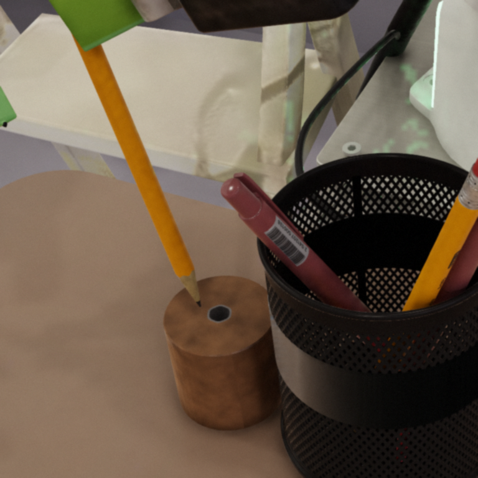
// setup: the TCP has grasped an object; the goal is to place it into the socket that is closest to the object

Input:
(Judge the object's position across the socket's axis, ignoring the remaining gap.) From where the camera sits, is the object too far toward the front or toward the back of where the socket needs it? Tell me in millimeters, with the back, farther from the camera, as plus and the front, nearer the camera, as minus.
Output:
+2.4 mm

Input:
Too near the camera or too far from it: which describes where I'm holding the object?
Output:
Too far from it.
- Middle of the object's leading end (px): x=200, y=306

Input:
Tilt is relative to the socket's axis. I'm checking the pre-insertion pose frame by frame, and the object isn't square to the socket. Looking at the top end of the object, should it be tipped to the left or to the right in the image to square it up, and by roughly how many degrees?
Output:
To the right, about 10°

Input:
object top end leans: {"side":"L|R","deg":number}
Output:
{"side":"L","deg":10}
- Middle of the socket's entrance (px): x=219, y=313
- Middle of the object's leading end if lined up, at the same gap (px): x=218, y=307

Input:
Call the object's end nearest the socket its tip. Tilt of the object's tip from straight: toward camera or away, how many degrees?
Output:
Toward, 5°

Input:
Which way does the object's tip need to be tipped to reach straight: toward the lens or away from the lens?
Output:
Away from the lens, by 5°.
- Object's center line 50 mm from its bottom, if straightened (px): x=181, y=204
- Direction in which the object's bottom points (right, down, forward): [0.29, 0.77, 0.57]

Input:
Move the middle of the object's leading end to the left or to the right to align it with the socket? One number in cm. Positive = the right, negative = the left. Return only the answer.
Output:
0.66
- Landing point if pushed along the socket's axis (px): x=201, y=312
